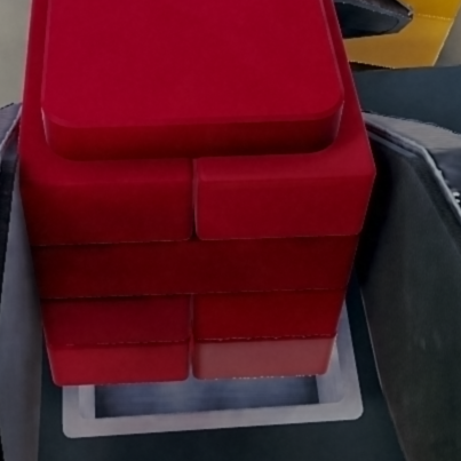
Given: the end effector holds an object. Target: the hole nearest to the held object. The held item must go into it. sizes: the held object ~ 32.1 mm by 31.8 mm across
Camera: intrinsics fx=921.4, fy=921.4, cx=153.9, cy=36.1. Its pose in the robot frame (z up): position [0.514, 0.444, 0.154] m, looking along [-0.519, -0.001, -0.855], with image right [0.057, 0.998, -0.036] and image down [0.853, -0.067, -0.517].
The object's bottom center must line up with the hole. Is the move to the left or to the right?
right

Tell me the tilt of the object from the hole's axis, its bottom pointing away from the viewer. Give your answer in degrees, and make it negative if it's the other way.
-15

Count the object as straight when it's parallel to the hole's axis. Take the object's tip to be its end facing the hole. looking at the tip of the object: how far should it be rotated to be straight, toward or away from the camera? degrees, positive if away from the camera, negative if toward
+15°

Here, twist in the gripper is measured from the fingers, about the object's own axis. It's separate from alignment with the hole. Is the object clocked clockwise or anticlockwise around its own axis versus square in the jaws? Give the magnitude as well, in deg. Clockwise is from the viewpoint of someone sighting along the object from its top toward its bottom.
0 degrees

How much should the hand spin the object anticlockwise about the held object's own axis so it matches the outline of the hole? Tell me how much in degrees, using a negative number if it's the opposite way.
+1

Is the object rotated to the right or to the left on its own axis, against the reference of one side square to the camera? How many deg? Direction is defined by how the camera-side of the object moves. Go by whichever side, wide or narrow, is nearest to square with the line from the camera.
4 degrees right

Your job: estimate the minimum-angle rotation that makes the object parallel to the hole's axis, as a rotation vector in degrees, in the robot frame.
[2, 15, 0]

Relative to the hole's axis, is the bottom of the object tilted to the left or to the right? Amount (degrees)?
1 degree left

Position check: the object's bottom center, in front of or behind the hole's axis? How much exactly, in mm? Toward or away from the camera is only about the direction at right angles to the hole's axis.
0.2 mm behind

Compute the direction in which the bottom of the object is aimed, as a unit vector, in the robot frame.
[0.25, -0.03, -0.97]

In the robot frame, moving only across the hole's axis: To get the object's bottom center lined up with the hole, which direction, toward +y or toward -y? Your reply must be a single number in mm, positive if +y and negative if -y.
+2.3

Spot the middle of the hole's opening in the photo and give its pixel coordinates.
[201, 280]

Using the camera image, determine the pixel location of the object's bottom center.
[183, 263]

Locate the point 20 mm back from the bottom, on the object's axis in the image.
[184, 166]

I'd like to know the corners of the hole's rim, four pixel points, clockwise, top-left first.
[75, 173], [307, 158], [345, 402], [79, 420]

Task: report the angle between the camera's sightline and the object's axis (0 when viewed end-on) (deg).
32

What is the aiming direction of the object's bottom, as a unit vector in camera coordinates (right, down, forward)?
[0.01, 0.72, 0.69]

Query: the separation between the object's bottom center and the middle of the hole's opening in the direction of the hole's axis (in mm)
6.7

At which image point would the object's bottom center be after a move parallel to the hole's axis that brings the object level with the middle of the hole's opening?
[183, 278]

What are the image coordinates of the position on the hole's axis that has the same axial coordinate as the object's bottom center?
[201, 264]
